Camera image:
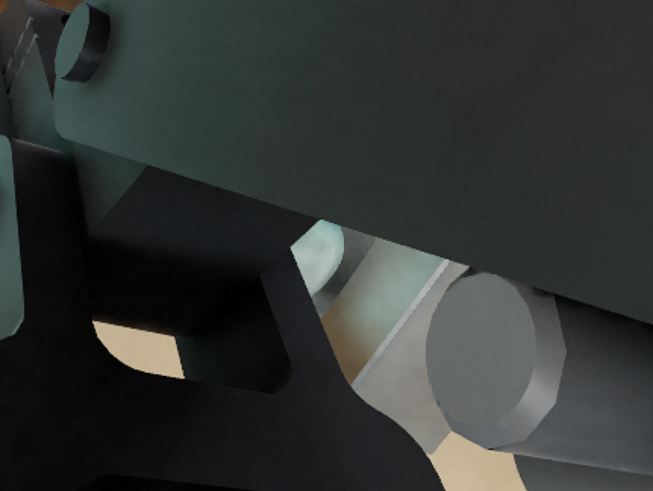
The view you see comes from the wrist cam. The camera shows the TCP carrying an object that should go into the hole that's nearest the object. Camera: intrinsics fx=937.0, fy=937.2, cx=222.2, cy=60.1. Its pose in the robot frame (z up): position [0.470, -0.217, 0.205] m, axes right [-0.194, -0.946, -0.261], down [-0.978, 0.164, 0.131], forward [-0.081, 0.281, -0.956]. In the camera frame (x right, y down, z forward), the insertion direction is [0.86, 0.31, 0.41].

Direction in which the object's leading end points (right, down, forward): [0.84, 0.33, 0.43]

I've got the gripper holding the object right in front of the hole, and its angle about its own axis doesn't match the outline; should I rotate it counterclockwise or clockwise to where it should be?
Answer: Rotate it 4° clockwise.

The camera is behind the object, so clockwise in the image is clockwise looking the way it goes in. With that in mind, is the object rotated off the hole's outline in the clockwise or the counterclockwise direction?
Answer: It's rotated off in the counterclockwise direction.
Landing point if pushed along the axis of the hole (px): (341, 262)
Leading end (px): (326, 258)

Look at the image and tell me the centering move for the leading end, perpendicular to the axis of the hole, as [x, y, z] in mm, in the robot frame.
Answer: [0.2, 1.4, -1.7]

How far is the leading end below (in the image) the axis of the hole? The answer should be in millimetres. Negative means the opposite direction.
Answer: 0.3
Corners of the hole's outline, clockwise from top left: (355, 185), (381, 233), (311, 332), (291, 280)

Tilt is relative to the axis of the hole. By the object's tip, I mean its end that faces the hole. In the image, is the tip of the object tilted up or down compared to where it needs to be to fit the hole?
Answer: down
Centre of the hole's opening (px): (333, 258)

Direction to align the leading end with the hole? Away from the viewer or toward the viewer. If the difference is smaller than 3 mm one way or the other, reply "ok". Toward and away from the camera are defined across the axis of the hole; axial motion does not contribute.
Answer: ok

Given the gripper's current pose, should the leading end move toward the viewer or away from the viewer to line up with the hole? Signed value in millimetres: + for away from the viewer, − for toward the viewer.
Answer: 2.2

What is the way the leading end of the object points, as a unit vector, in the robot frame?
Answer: [-0.52, -0.62, -0.59]
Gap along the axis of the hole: 2.8 mm

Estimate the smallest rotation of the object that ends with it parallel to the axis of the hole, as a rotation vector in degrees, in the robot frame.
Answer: [-2, 0, 2]
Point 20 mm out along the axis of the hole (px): (220, 227)
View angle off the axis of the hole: 56°
